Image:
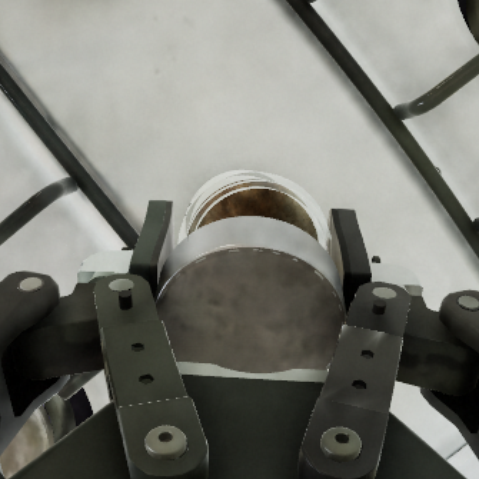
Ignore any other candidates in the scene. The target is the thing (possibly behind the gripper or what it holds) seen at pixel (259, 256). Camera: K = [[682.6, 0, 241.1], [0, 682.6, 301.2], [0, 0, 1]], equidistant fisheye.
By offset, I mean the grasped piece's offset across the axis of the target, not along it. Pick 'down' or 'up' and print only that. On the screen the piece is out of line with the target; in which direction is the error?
down
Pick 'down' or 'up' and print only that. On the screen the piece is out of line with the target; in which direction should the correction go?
up
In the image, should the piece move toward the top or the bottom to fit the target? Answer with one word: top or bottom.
top
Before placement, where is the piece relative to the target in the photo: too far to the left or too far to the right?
It's too far to the left.
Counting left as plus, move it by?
-3 mm
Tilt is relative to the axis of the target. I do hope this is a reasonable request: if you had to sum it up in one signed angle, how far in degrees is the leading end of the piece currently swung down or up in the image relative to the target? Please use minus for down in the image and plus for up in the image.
+23°
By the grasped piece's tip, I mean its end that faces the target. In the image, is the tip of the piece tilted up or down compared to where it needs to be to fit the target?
up
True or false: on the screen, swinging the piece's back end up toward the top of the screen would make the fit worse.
False
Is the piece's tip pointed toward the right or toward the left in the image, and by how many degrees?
Toward the right, 4°
